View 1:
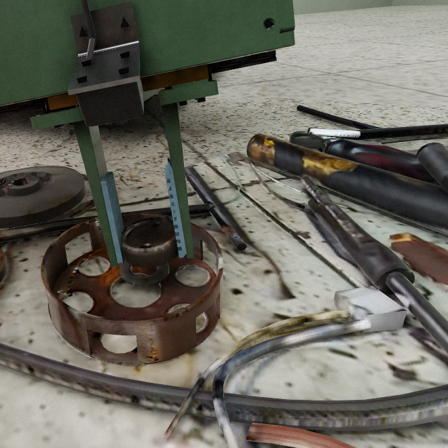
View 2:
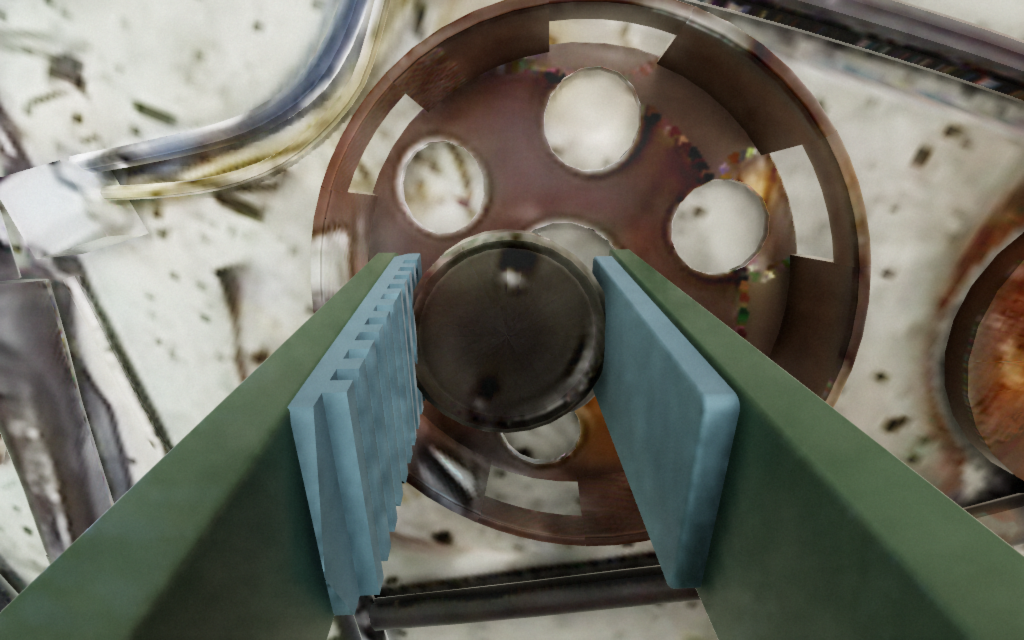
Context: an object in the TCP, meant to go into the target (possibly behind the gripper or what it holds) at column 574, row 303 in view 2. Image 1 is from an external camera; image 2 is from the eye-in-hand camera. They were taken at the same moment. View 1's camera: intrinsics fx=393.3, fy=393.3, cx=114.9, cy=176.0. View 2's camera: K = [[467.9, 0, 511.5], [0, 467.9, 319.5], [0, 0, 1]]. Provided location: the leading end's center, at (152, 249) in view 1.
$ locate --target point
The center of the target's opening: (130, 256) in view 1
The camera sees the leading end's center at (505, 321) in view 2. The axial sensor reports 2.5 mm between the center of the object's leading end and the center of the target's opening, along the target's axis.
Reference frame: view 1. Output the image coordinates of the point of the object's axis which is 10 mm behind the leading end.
(149, 233)
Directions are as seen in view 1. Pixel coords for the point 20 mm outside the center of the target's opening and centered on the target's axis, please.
(127, 224)
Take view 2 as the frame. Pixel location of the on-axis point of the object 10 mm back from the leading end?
(506, 337)
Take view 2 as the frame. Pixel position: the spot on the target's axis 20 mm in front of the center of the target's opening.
(579, 331)
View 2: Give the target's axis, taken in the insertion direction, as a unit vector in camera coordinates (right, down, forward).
[0.10, -0.23, 0.97]
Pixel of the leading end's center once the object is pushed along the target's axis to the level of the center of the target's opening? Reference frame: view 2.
(506, 318)
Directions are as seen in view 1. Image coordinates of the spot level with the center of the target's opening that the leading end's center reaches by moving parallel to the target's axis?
(152, 253)
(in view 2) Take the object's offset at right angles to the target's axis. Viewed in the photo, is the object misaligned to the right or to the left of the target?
Left
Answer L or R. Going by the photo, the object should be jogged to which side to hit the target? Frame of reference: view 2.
R
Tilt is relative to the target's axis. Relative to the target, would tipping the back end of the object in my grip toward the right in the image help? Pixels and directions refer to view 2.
No
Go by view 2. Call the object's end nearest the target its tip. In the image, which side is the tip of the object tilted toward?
Left
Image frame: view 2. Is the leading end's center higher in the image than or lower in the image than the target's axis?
lower
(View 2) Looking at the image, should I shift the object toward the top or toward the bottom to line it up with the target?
Shift it toward the top of the image.
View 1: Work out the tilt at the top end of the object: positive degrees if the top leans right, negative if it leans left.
-8°
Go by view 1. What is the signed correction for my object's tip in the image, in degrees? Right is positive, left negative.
-8°
